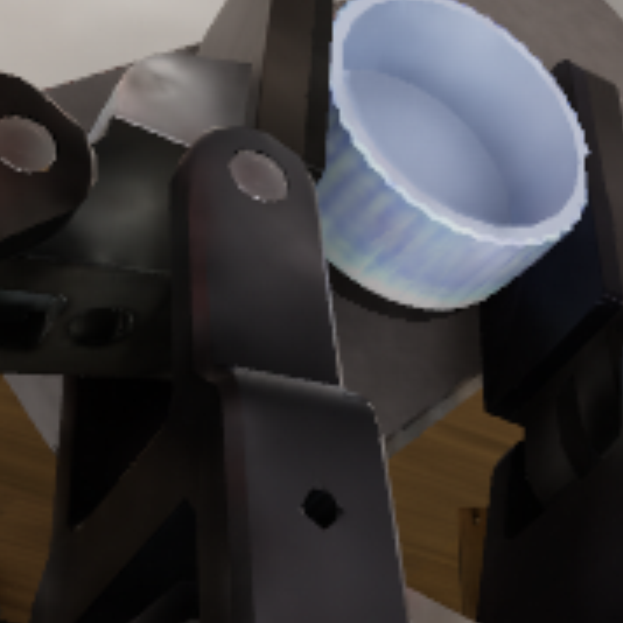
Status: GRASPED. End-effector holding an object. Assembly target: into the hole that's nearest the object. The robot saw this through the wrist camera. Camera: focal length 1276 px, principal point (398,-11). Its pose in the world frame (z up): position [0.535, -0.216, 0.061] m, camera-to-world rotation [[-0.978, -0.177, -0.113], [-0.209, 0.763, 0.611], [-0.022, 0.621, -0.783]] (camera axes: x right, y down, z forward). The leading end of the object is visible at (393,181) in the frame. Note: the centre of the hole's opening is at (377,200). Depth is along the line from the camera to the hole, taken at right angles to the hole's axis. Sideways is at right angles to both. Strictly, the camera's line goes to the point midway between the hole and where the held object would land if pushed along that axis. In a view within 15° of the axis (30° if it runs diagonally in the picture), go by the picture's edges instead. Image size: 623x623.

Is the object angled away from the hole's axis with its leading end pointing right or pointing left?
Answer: Left

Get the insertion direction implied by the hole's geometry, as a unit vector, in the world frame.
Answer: [0.29, 0.96, 0.00]

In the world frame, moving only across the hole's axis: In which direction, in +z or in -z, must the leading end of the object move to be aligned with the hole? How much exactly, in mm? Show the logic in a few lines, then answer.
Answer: Move right ≈ -0.1 mm, along [-0.86, 0.26, 0.44]
Move away from the camera ≈ 13.9 mm, along [-0.42, 0.13, -0.90]
z: -0.1 × 0.44 + 13.9 × -0.9 = -12.6 mm
So: -z, 12.6 mm

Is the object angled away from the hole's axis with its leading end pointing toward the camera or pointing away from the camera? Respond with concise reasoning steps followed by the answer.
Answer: If it were straight, the object would be seen about 50° from end-on
It's seen about 48° from end-on
Its back end leans 50 - 48 = 2° toward the camera, so its leading end points away from the camera
So: Away

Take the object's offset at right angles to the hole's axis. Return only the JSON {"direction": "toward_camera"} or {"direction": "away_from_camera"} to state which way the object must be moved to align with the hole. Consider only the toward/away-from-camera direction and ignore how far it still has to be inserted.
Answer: {"direction": "away_from_camera"}

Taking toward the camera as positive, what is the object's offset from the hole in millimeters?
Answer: 13.9 mm

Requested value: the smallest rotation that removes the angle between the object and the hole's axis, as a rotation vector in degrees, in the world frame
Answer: [2, -1, 1]

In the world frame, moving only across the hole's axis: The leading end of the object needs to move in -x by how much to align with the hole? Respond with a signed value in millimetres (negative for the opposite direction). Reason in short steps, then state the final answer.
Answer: Move right ≈ -0.1 mm, along [-0.86, 0.26, 0.44]
Move away from the camera ≈ 13.9 mm, along [-0.42, 0.13, -0.90]
x: -0.1 × -0.86 + 13.9 × -0.42 = -5.8 mm
So: +5.8
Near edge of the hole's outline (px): (313,278)
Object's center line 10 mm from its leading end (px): (441,128)
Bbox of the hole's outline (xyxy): [254, 94, 493, 319]
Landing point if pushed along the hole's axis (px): (327,262)
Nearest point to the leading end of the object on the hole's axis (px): (441,121)
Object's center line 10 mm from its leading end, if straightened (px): (439,124)
